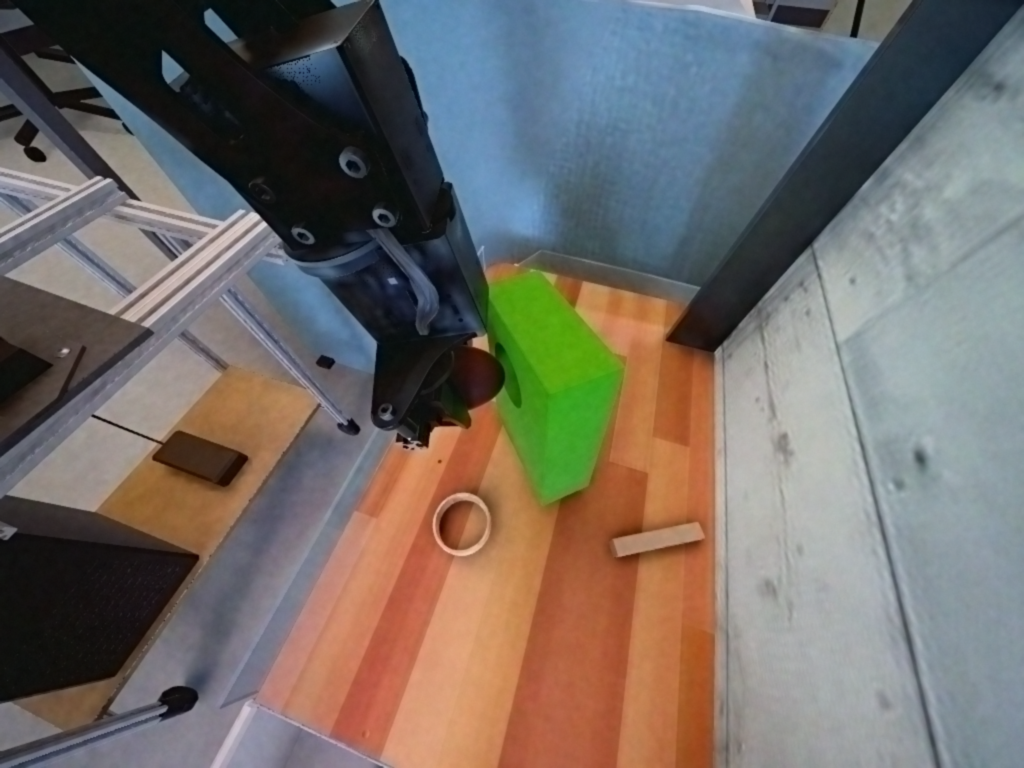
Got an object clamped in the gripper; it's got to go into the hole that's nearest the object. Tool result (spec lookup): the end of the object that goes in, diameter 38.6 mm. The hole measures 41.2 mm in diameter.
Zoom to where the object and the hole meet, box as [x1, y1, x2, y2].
[390, 300, 540, 450]
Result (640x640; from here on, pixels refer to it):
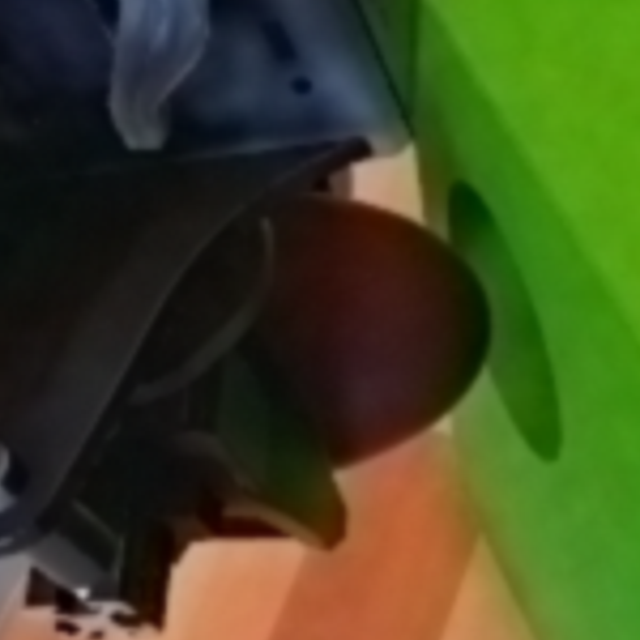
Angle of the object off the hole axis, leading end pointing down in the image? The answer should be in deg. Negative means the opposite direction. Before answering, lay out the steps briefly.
Leading end at (491, 317)
20 mm back along its center line: (341, 331)
If it were straight, that would be at (348, 366)
The difference has a component of 36.5 px up in the image
At about 7.67 px/mm, that's 36.5 / 7.67 = 4.8 mm
Its rear end leans asin(4.8 / 20) = 14° that way, so its leading end points down in the image
Answer: 14
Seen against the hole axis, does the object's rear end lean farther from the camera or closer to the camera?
Farther
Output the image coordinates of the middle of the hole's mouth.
(501, 322)
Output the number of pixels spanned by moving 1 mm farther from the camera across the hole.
1.6
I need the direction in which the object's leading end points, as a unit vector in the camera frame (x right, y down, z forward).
[1.00, -0.09, 0.00]
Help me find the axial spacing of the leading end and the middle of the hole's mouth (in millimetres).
3.1 mm
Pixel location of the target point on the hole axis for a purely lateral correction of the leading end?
(481, 329)
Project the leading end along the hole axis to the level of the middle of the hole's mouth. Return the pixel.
(513, 310)
